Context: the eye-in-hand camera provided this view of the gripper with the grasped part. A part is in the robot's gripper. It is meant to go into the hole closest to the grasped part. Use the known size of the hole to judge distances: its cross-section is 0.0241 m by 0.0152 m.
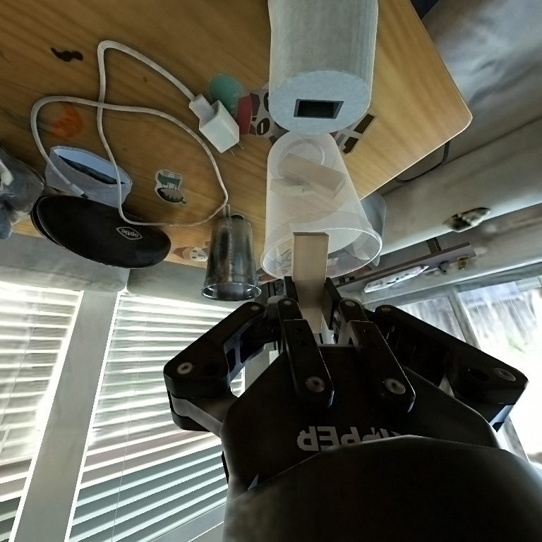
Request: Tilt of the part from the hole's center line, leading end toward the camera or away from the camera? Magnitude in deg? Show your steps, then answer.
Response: If it were straight, the part would be seen about 85° from end-on
It's seen about 98° from end-on
Its rear end leans 98 - 85 = 13° away from the camera, so its leading end points toward the camera
=> 13° toward

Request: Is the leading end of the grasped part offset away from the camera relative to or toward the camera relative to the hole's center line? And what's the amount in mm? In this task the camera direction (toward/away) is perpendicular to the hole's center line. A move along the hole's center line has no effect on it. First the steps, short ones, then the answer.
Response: Leading end at [310, 233], hole at [317, 109]
Gap along the axis ≈ 77.7 mm
Pushed straight in, it lands at [317, 113]
Its miss has a component of 4.0 px away from the camera
Scale that way ≈ 0.97 px/mm
Offset = 4.0 / 0.97 = 4.1 mm
=> 4.1 mm away

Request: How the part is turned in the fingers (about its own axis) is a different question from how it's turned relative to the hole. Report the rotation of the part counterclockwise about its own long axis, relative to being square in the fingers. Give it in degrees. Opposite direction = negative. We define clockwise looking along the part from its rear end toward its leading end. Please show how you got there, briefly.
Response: Across its leading end, its midline runs from [293, 233] to [327, 233]
Square in the fingers, that would run from [293, 233] to [327, 233]
So it's rolled about 0°
=> 0

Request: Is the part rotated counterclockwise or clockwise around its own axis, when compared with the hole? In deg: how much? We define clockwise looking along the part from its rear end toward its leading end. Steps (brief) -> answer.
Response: Across its leading end, its midline runs from [293, 233] to [327, 233]
Matched to the hole, that would run from [293, 233] to [327, 233]
So it's rolled about 0°
=> 0°

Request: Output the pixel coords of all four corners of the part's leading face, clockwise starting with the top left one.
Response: [292, 232], [324, 232], [329, 235], [294, 235]

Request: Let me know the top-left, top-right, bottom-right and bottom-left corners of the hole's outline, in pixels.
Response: [299, 100], [339, 102], [332, 117], [296, 115]

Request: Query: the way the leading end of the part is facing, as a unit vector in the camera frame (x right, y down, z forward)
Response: [0.00, -0.95, -0.31]

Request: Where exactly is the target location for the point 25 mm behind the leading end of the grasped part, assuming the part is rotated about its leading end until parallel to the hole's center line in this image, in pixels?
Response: [307, 269]
